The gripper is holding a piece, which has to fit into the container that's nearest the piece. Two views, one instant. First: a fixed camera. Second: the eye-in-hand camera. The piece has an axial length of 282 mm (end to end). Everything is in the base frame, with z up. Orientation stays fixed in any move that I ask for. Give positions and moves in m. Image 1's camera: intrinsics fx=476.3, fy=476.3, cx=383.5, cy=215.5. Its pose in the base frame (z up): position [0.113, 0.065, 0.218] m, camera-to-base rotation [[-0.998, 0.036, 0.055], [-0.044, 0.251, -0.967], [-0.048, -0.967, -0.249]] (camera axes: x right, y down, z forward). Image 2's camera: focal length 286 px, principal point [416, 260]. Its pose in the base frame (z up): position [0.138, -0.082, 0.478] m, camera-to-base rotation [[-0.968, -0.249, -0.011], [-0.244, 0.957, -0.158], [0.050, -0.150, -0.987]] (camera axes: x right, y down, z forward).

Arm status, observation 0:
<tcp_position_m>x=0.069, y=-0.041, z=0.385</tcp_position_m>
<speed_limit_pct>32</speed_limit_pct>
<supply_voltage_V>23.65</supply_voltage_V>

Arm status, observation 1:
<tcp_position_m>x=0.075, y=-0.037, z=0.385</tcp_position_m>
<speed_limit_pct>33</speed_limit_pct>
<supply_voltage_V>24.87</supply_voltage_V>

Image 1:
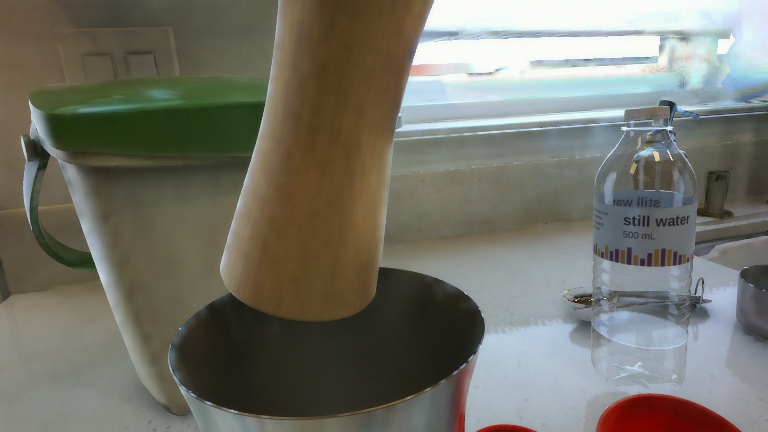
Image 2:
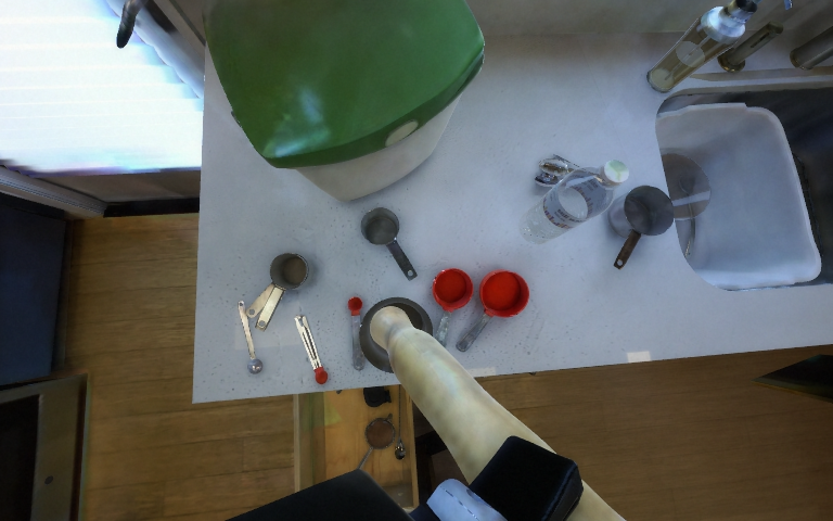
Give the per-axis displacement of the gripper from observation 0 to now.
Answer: x=0.006, y=0.004, z=0.000
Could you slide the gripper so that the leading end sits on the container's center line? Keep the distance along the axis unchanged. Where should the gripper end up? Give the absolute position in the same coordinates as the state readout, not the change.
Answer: x=0.066, y=-0.029, z=0.385
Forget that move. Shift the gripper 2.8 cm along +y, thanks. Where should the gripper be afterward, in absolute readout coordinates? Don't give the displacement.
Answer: x=0.075, y=-0.009, z=0.385
